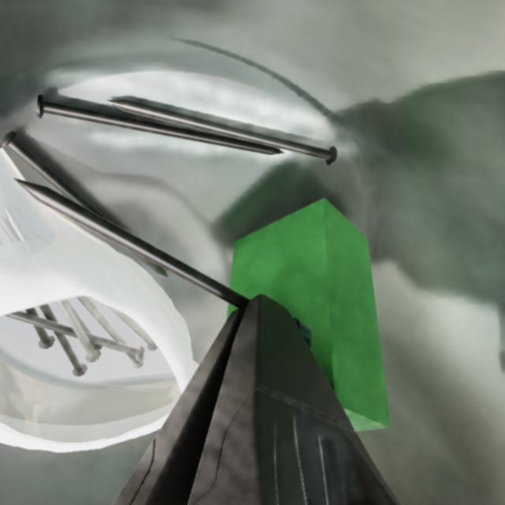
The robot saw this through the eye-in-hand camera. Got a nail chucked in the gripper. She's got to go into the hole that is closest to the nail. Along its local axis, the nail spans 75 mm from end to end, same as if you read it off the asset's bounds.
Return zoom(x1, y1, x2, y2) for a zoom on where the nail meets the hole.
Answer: zoom(170, 230, 350, 410)
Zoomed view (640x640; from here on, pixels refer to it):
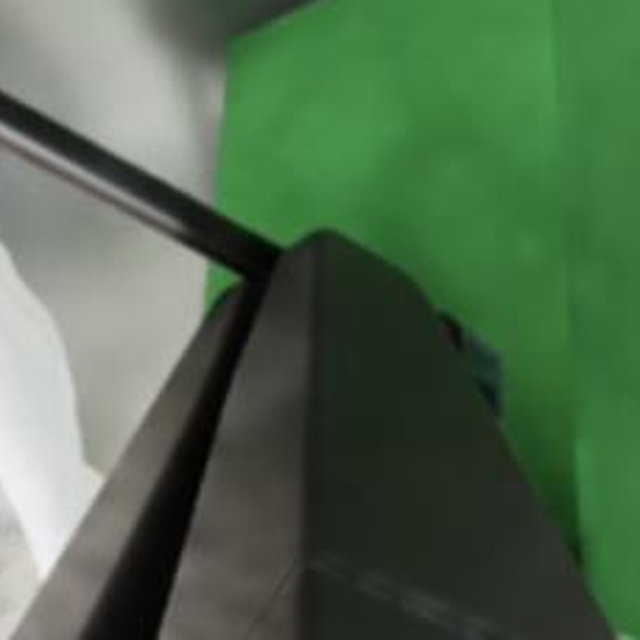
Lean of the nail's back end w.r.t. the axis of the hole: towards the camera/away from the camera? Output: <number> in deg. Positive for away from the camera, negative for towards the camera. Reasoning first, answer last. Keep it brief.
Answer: If it were straight, the nail would be seen about 43° from end-on
It's seen about 48° from end-on
Its back end leans 48 - 43 = 5° away from the camera, so its leading end points towards the camera
=> 5
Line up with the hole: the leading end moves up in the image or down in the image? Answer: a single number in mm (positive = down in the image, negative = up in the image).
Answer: 2.9
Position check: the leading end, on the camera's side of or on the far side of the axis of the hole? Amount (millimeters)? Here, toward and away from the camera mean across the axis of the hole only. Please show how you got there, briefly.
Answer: Leading end at x=437, y=356, hole at x=442, y=400
Gap along the axis ≈ 6.8 mm
Pushed straight in, it lands at x=489, y=385
Its miss has a component of 34.7 px towards the camera
Scale that way ≈ 9.51 px/mm
Offset = 34.7 / 9.51 = 3.6 mm
=> Camera's side, 3.6 mm
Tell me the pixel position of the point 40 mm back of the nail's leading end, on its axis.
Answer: x=13, y=125
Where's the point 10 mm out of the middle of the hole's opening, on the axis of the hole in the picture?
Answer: x=364, y=359
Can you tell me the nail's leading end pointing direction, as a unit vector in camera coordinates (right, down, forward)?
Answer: [0.72, 0.46, 0.52]
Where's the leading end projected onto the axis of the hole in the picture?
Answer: x=390, y=373
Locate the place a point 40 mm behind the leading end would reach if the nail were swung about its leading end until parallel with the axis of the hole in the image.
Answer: x=38, y=135
